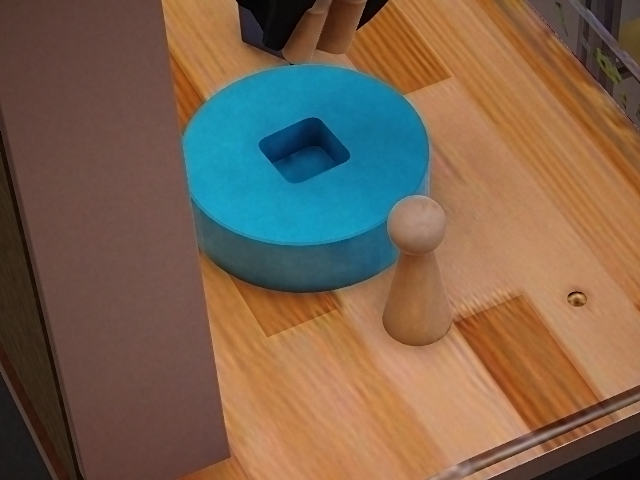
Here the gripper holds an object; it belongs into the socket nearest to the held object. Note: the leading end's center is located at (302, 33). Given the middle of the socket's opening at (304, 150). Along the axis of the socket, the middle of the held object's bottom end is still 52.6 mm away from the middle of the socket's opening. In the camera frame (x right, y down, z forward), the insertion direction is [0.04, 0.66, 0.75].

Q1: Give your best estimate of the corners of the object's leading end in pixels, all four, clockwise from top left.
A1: (252, 16), (312, 0), (352, 51), (292, 68)
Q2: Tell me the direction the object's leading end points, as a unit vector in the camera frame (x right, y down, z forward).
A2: [-0.25, 0.64, 0.73]
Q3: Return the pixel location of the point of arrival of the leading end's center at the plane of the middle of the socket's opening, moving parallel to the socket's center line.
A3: (309, 140)
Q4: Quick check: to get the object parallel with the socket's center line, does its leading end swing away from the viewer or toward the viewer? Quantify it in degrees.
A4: 1° toward
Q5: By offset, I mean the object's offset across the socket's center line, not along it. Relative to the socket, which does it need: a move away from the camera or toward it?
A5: toward
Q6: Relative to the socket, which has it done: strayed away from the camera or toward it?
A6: away
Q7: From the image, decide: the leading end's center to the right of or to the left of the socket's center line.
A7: right
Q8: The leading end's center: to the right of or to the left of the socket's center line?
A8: right
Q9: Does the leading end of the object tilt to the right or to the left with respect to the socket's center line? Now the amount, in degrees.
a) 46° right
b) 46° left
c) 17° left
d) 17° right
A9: c
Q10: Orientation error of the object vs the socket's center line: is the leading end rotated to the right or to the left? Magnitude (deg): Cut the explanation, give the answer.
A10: 17° left
